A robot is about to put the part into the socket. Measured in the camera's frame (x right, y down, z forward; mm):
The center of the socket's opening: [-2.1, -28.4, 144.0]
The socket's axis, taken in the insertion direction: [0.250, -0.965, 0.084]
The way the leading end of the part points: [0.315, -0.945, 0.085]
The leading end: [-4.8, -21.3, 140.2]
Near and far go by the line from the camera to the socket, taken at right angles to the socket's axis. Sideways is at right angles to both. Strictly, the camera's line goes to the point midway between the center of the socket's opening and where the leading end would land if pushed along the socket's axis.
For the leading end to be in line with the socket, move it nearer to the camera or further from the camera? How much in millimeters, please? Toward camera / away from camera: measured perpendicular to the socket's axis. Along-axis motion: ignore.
Further, 3.1 mm
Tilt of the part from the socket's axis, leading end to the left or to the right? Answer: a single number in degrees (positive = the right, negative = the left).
4
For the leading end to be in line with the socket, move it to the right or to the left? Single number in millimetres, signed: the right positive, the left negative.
1.0
